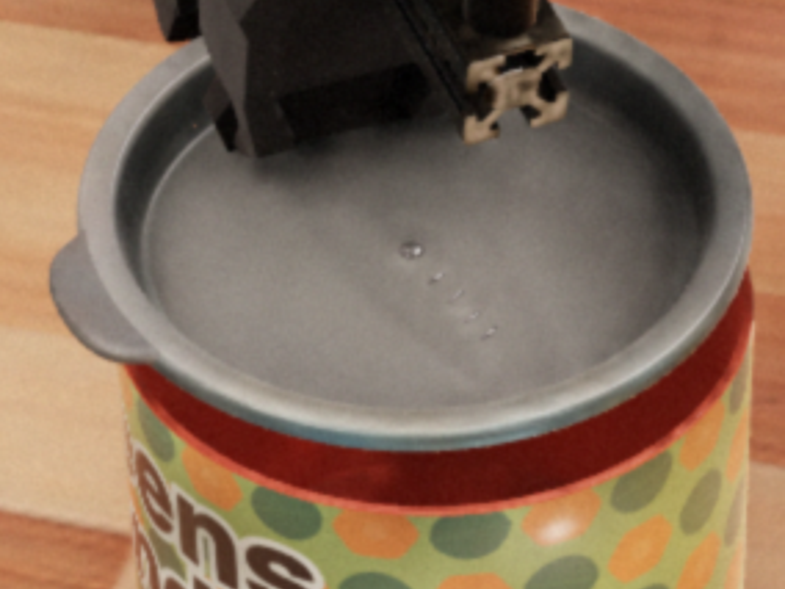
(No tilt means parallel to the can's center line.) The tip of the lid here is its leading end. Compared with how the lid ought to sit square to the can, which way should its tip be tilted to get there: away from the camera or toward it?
Toward it

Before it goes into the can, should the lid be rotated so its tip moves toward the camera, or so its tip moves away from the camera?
It should be rotated so its tip moves toward the camera.

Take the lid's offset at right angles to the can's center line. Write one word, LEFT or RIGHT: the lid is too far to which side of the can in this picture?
LEFT

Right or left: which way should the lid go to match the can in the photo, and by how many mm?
Right, 1.6 mm

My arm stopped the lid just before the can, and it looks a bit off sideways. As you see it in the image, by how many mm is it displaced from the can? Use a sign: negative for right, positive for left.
+1.6 mm

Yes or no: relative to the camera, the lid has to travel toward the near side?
Yes

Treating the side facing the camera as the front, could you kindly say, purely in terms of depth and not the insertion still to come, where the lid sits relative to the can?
Behind it
